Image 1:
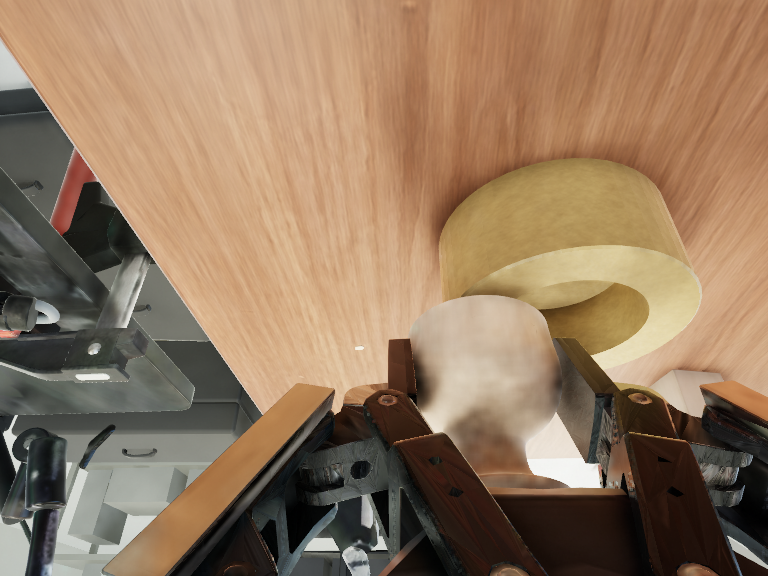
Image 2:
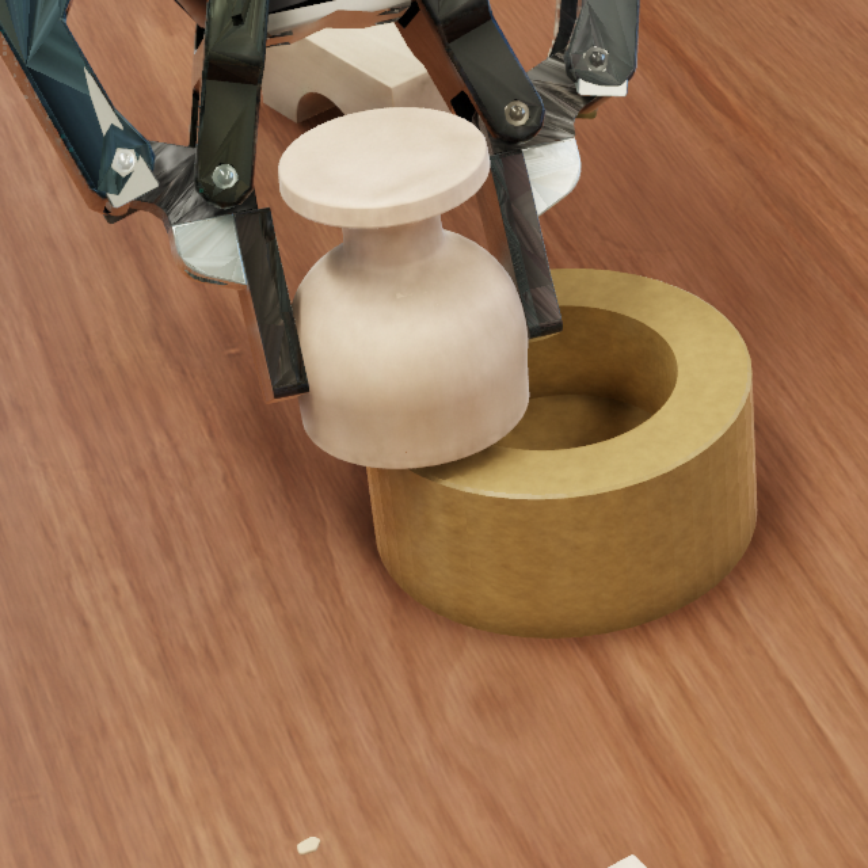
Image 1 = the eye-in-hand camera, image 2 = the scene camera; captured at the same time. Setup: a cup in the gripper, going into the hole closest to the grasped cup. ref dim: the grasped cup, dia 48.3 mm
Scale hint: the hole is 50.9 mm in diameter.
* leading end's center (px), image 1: (476, 336)
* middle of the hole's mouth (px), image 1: (566, 325)
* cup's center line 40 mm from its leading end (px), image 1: (490, 453)
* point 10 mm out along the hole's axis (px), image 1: (572, 352)
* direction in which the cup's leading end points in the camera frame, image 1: [0.01, -0.78, 0.63]
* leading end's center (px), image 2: (415, 406)
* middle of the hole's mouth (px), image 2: (553, 375)
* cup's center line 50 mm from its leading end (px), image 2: (386, 189)
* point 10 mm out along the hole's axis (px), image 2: (549, 335)
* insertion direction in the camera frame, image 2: [0.09, 0.80, 0.59]
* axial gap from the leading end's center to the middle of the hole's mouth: 2 mm
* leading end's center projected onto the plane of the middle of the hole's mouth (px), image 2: (416, 415)
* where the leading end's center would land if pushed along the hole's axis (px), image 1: (475, 330)

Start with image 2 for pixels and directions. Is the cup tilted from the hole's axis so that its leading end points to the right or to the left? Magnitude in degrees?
right, 0.8 degrees

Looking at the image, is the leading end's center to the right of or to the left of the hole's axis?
left

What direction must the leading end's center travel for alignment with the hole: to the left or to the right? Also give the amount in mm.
right, 28 mm

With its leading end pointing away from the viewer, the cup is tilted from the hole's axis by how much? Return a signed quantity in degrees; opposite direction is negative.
-3.1

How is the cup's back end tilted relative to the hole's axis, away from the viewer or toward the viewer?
away

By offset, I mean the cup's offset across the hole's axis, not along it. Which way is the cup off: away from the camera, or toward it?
toward

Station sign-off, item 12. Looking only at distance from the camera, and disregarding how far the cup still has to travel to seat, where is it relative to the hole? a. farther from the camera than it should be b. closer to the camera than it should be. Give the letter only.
b

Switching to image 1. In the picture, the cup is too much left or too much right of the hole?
Too much left

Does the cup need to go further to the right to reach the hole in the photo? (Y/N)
Y
